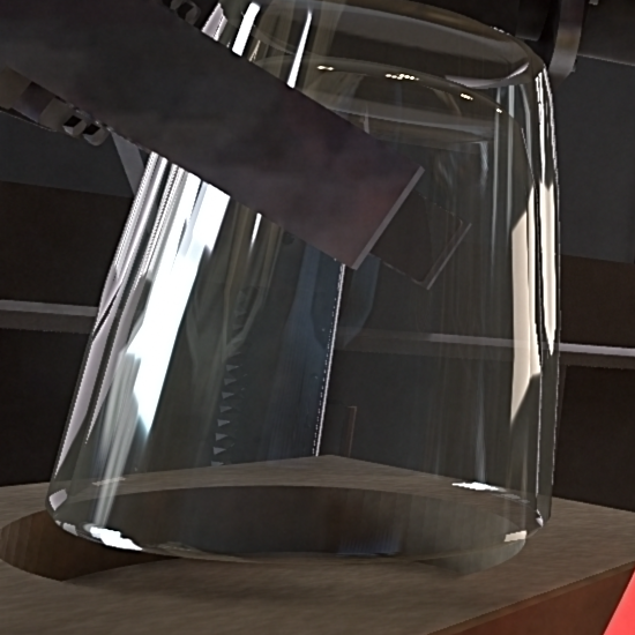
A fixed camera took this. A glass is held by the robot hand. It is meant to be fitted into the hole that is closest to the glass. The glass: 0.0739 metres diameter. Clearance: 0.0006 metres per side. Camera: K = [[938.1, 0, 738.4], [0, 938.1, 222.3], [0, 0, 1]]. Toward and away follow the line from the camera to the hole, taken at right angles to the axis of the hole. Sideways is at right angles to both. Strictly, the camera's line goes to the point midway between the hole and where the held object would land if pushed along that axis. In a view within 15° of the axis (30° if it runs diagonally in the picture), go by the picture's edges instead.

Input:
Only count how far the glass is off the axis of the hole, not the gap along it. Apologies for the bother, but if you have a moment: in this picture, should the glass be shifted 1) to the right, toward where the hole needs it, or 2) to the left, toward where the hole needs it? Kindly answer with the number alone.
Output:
2
